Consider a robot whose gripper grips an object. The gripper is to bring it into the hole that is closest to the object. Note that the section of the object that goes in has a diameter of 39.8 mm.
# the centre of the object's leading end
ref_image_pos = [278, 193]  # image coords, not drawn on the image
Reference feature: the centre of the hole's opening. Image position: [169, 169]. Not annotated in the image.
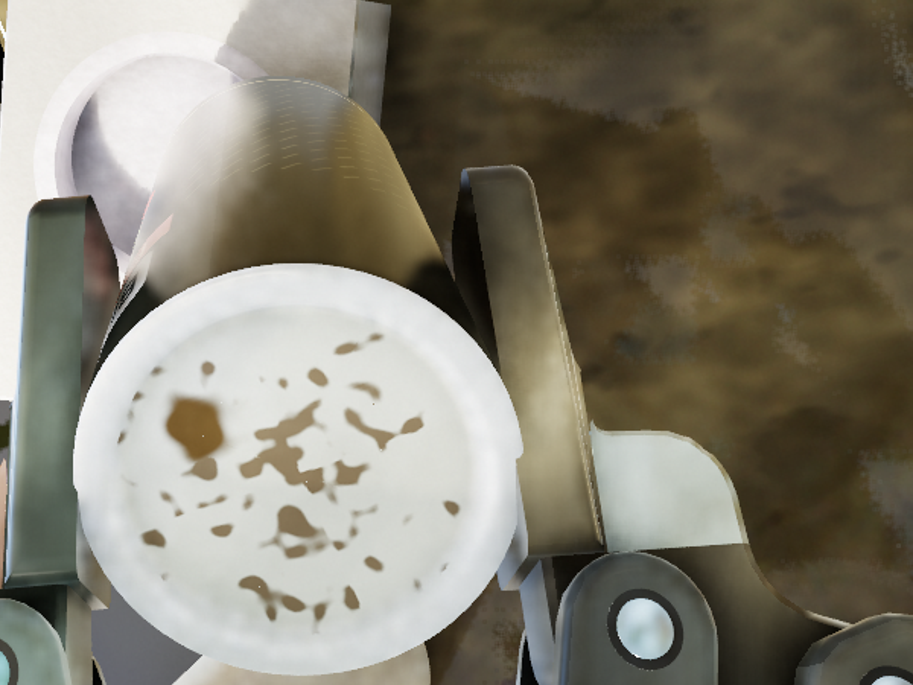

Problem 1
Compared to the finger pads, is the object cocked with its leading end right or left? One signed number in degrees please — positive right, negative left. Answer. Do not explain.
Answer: 0
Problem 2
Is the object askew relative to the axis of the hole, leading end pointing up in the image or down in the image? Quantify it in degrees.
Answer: 8° up
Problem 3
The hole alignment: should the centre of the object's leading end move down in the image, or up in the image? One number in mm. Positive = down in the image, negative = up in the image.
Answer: -2.7
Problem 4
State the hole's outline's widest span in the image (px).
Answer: 235
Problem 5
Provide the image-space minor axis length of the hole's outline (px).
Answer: 227
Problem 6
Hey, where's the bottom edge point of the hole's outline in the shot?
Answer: [169, 285]
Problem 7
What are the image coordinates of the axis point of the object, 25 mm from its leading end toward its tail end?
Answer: [280, 241]
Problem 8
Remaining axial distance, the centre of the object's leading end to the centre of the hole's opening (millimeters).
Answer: Can't tell exactly when looking along the axis: probably 0 to 13 mm. A side view would help.
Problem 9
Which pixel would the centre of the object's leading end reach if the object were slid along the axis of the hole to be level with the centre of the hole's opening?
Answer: [281, 186]
